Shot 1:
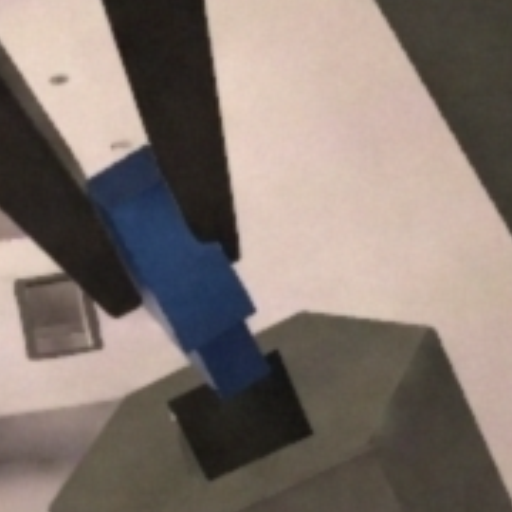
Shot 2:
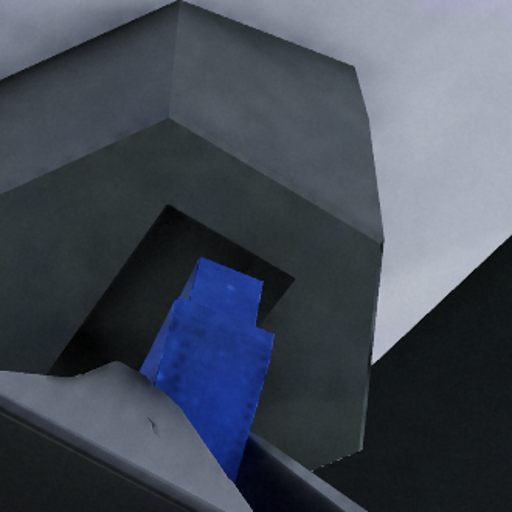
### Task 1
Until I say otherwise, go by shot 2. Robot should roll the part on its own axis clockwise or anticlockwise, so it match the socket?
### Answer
clockwise
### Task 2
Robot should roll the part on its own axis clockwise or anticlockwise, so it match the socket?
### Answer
clockwise
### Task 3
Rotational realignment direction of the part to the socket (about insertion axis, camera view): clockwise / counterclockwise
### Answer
clockwise
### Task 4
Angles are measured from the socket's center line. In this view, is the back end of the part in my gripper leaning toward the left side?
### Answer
Yes
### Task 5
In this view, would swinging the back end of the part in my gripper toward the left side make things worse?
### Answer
Yes
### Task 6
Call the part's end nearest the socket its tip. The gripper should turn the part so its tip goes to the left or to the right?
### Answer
So the tip goes to the left.
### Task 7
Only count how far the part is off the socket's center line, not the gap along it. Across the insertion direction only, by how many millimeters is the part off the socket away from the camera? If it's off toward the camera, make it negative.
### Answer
-4.1 mm
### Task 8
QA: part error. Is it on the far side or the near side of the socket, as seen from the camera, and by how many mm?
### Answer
Near side, 4.1 mm
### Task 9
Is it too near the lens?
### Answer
Yes
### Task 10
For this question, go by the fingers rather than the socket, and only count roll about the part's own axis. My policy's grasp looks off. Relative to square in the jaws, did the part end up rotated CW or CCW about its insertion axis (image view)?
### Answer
CCW
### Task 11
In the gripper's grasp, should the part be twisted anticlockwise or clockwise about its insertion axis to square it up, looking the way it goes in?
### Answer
Clockwise
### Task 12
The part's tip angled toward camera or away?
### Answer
toward
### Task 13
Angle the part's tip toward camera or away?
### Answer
away
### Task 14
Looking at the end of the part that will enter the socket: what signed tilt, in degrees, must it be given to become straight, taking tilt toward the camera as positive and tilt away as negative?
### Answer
-8°
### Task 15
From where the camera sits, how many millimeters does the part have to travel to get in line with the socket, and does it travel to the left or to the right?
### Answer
3.6 mm, to the left
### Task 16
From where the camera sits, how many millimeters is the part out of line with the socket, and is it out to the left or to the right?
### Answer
3.6 mm, to the right
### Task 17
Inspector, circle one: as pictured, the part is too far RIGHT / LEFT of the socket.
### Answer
Right
